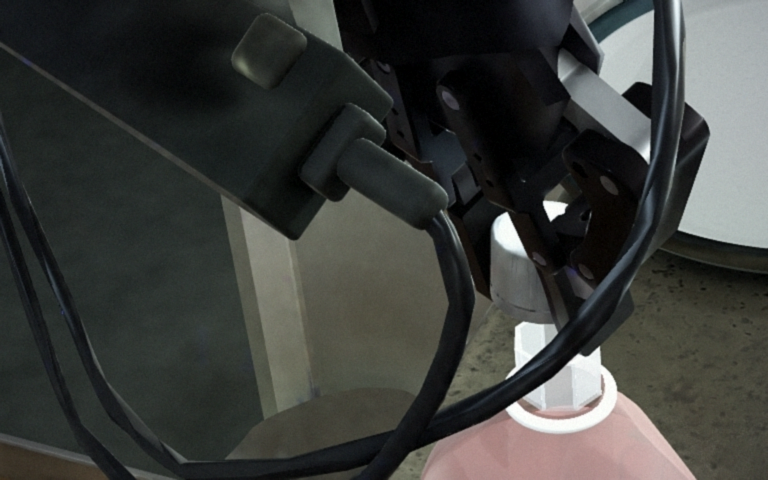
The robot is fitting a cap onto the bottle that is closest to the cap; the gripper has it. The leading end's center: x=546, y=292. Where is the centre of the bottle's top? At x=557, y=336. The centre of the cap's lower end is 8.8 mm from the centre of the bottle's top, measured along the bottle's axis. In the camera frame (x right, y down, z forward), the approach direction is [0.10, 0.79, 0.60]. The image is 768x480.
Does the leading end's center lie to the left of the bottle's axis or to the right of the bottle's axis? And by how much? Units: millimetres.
left, 2.1 mm

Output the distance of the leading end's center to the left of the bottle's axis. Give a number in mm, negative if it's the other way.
2.1

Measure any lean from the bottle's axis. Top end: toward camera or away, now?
away

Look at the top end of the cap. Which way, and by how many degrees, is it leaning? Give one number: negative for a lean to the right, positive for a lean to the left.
-4°

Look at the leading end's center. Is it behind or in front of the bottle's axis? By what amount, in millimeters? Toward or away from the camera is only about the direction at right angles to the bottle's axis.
behind, 9.2 mm

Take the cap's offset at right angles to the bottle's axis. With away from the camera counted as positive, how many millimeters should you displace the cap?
-9.2 mm
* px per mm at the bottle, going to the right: 3.6
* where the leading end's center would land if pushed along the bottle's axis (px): x=548, y=316
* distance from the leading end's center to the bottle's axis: 9.4 mm
